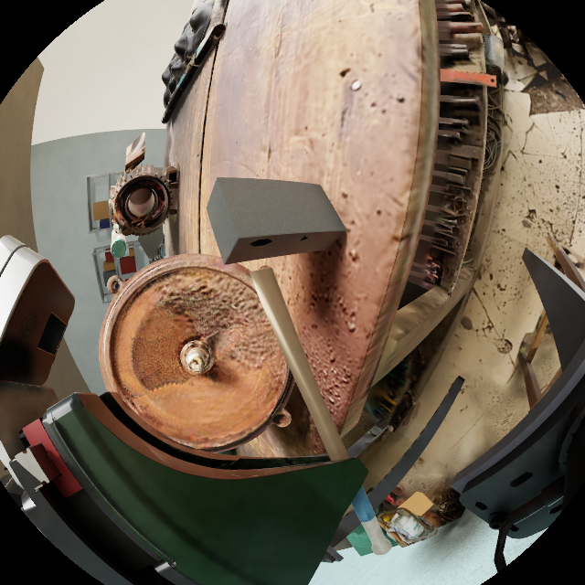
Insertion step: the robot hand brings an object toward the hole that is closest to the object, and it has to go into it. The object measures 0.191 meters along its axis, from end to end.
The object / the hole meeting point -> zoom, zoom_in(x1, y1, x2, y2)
zoom_in(160, 190, 300, 330)
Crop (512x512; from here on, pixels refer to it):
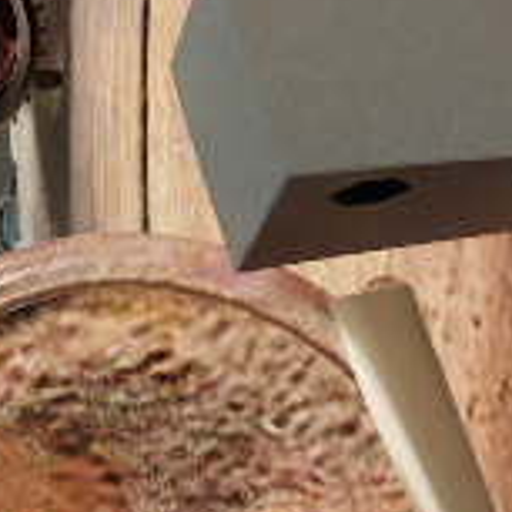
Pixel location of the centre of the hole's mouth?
[370, 192]
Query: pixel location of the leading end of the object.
[368, 291]
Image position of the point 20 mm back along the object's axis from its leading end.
[422, 428]
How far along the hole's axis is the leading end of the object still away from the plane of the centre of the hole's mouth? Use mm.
12.7 mm
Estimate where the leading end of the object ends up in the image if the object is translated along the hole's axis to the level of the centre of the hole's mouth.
[337, 212]
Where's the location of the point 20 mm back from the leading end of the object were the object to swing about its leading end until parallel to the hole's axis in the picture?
[424, 427]
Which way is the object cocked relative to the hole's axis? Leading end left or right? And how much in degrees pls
0 degrees
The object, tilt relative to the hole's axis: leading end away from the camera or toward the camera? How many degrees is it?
0 degrees
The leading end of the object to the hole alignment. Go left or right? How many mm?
Right, 5.3 mm
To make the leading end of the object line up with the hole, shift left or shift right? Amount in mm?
Right, 5.3 mm
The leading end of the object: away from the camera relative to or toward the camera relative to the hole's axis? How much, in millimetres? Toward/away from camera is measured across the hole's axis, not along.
Away, 2.0 mm
